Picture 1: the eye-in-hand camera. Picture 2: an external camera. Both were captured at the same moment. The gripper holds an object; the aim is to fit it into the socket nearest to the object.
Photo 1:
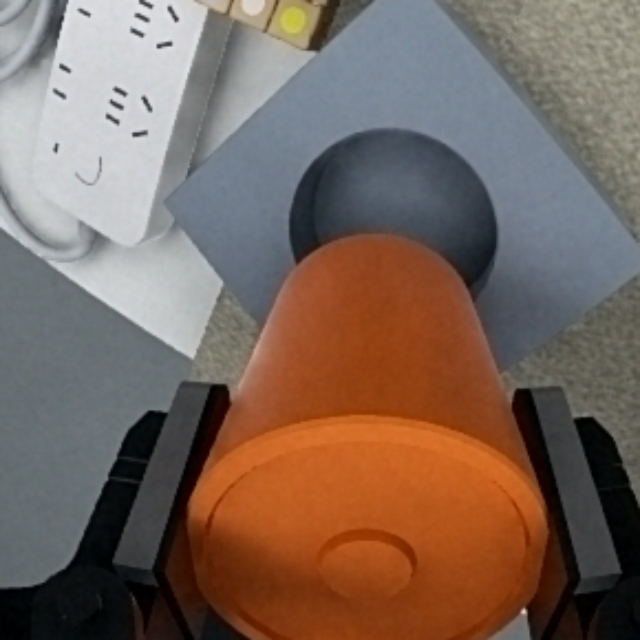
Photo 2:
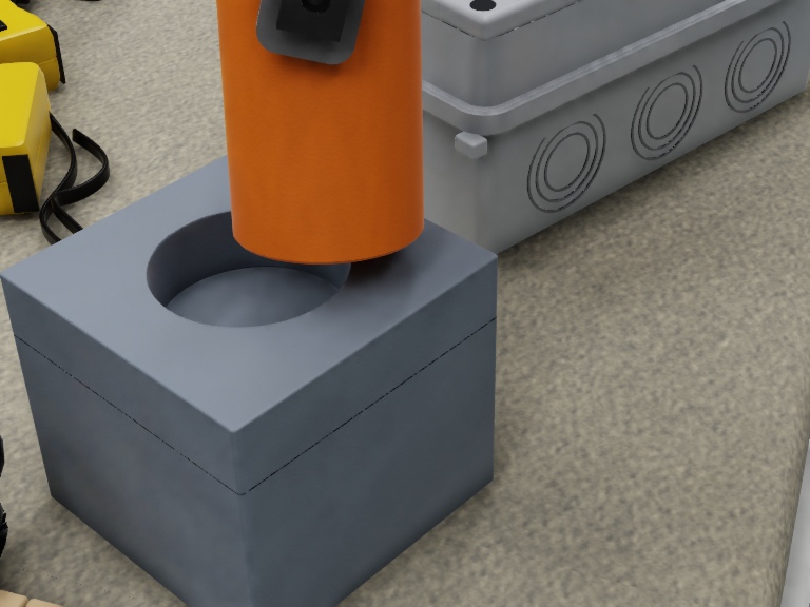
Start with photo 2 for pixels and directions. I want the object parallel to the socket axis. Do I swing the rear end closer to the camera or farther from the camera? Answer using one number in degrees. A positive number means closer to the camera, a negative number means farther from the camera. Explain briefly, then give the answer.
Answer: Leading end at (328, 229)
30 mm back along its center line: (323, 114)
If it were straight, that would be at (322, 126)
The difference has a component of 14.2 px farther from the camera
At about 2.06 px/mm, that's 14.2 / 2.06 = 6.9 mm
Its rear end leans asin(6.9 / 30) = 13° that way, so its leading end points closer to the camera
Answer: 13

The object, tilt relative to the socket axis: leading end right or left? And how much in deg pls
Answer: 2° left

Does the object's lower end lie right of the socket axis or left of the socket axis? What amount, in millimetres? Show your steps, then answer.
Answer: Leading end at (328, 229), socket at (248, 263)
Gap along the axis ≈ 9.9 mm
Pushed straight in, it lands at (330, 260)
Its miss has a component of 81.8 px right
Scale that way ≈ 3.89 px/mm
Offset = 81.8 / 3.89 = 21.0 mm
Answer: 21.0 mm right
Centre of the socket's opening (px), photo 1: (389, 235)
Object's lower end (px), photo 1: (374, 329)
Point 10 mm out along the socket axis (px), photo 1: (379, 245)
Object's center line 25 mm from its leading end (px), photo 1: (372, 377)
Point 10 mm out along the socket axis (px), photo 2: (245, 231)
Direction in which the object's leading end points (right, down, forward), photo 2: [0.02, 0.92, 0.40]
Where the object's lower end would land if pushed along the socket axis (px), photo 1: (383, 315)
